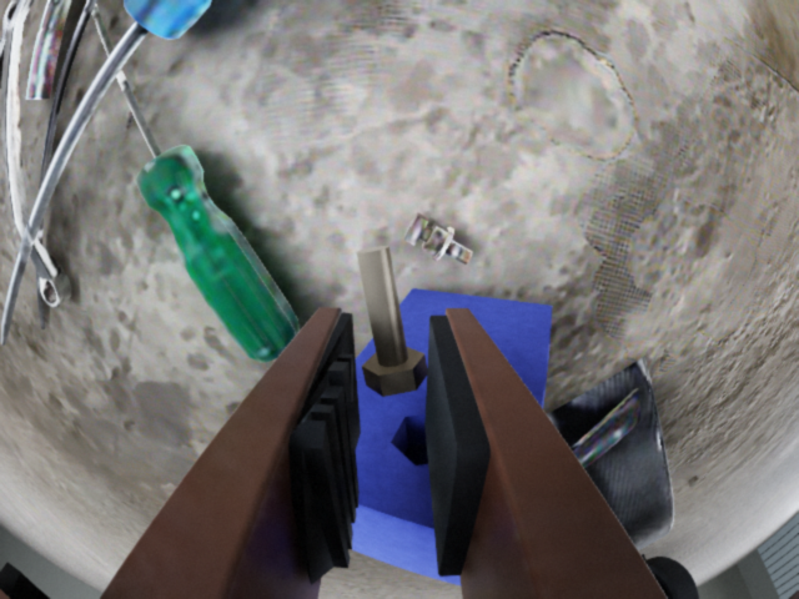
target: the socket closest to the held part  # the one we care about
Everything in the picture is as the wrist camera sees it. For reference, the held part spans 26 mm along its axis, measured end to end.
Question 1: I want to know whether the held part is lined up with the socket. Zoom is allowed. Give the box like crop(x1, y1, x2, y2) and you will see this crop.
crop(240, 240, 590, 590)
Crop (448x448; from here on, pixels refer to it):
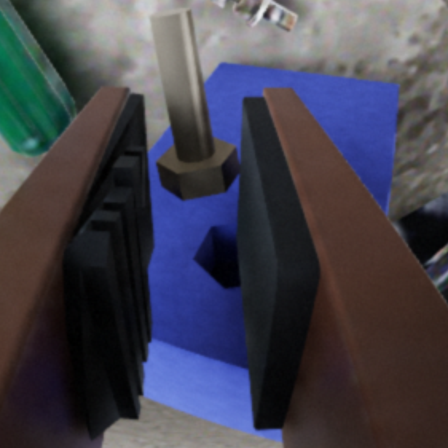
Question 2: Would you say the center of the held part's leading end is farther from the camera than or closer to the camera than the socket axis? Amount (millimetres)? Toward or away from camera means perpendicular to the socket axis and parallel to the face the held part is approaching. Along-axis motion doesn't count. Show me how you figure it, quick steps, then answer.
Leading end at (201, 179), socket at (241, 252)
Gap along the axis ≈ 22.4 mm
Pushed straight in, it lands at (211, 267)
Its miss has a component of 12.5 px closer to the camera
Scale that way ≈ 4.06 px/mm
Offset = 12.5 / 4.06 = 3.1 mm
So: closer, 3.1 mm
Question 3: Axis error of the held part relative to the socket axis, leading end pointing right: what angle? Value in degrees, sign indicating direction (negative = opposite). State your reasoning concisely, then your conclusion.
Leading end at (201, 179)
20 mm back along its center line: (177, 54)
If it were straight, that would be at (188, 64)
The difference has a component of 12.0 px left
At about 7.39 px/mm, that's 12.0 / 7.39 = 1.6 mm
Its back end leans asin(1.6 / 20) = 5° that way, so its leading end points right
So: 5
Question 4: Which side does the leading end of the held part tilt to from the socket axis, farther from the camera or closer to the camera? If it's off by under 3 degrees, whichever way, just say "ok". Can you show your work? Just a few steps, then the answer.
If it were straight, the held part would be seen about 49° from end-on
It's seen about 62° from end-on
Its back end leans 62 - 49 = 13° farther from the camera, so its leading end points closer to the camera
So: closer
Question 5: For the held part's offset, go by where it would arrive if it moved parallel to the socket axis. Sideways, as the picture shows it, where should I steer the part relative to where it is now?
Further right
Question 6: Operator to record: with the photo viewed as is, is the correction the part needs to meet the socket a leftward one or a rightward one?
Rightward
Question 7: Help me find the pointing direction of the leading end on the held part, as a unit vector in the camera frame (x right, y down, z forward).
[0.16, 0.95, 0.27]
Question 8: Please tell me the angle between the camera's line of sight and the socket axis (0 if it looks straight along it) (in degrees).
39 degrees
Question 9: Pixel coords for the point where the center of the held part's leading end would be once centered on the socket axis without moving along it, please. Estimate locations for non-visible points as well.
(238, 163)
